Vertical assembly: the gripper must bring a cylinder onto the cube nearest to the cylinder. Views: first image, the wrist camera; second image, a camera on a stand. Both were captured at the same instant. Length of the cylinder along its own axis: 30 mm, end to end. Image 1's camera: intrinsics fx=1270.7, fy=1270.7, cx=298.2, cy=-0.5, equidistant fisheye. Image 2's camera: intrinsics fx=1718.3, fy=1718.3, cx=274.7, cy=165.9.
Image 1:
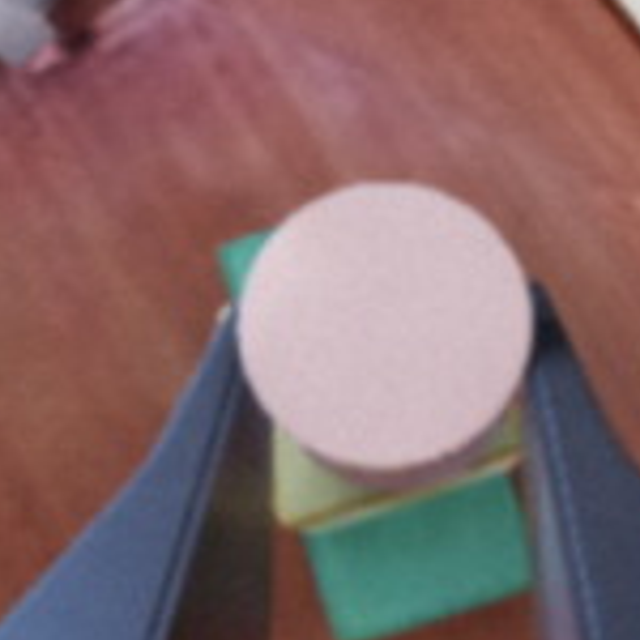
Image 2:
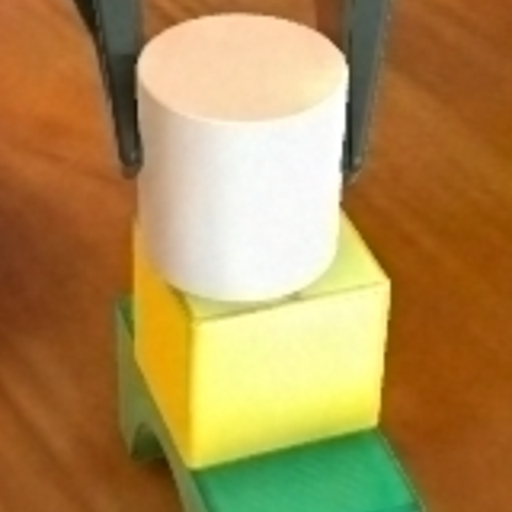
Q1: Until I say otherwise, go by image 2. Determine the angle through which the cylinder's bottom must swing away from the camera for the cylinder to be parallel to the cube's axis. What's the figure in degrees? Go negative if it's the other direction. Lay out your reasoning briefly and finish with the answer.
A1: If it were straight, the cylinder would be seen about 54° from end-on
It's seen about 53° from end-on
Its rear end leans 54 - 53 = 1° towards the camera, so its bottom points away from the camera
=> -1

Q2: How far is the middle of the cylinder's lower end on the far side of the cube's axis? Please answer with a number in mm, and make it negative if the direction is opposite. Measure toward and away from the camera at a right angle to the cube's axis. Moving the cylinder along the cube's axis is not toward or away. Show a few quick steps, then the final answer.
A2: Bottom at (238, 241), cube at (260, 245)
Gap along the axis ≈ 1.1 mm
Pushed straight on, it lands at (238, 247)
Its miss has a component of 2.6 px towards the camera
Scale that way ≈ 4.05 px/mm
Offset = 2.6 / 4.05 = 0.6 mm
=> -0.6
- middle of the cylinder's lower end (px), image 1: (395, 373)
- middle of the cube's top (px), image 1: (368, 379)
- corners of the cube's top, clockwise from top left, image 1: (210, 308), (448, 226), (533, 449), (283, 536)
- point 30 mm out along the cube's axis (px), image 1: (352, 335)
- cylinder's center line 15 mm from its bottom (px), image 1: (390, 350)
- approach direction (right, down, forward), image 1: [0.11, 0.43, 0.90]
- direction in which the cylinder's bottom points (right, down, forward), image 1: [0.11, 0.45, 0.89]
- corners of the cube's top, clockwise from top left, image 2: (129, 209), (321, 173), (398, 282), (190, 326)
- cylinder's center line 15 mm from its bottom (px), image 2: (240, 155)
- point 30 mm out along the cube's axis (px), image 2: (265, 66)
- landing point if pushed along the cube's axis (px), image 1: (395, 374)

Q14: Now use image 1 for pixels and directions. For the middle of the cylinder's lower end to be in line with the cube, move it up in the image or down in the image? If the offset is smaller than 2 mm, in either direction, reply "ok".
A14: ok

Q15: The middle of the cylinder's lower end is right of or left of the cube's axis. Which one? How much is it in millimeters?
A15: 3.2 mm right

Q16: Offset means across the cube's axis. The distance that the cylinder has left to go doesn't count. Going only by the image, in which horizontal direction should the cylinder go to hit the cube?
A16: Leftward
